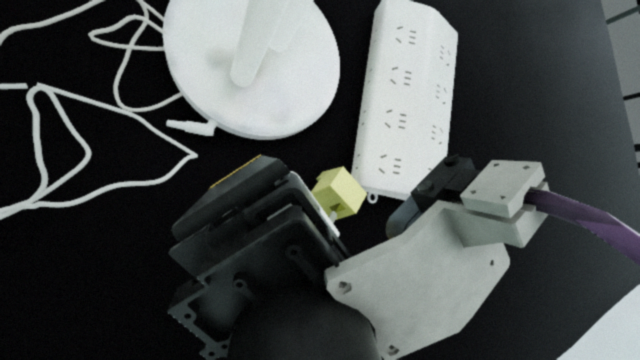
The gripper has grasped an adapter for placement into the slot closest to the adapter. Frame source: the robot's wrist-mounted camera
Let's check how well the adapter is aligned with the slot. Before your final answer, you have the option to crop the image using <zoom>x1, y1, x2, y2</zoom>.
<zoom>280, 160, 380, 260</zoom>
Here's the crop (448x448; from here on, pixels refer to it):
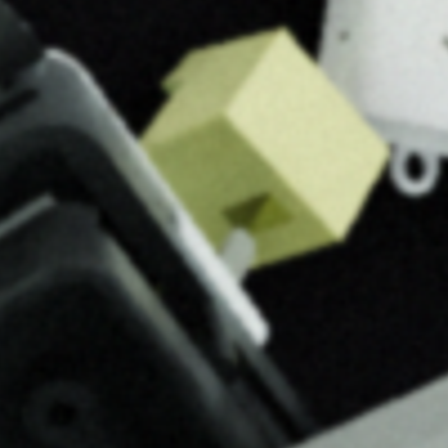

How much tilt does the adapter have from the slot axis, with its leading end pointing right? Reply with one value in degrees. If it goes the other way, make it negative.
-2.2

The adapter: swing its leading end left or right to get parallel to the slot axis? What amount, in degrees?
right, 2.2 degrees

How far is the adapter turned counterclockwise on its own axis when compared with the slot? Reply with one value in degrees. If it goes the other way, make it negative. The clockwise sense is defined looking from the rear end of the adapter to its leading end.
-11.7

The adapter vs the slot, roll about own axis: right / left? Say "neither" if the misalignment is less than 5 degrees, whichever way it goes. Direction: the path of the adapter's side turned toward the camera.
right

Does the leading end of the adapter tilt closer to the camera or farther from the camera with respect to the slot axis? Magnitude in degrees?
farther, 3.9 degrees

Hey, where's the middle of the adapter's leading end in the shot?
[219, 241]

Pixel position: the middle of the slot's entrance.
[256, 215]

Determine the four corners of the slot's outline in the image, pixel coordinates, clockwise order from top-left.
[218, 211], [269, 191], [295, 219], [243, 237]

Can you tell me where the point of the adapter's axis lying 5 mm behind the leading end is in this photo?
[208, 260]

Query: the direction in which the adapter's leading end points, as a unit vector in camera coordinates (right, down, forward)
[0.41, -0.61, 0.68]

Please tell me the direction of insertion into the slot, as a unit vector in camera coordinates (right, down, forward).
[0.47, -0.63, 0.62]

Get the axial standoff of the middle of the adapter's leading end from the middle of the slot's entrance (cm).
0.93 cm

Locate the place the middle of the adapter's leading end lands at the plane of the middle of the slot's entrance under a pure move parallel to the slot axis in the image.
[241, 206]

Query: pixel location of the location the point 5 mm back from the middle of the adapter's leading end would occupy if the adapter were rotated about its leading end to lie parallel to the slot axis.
[206, 260]
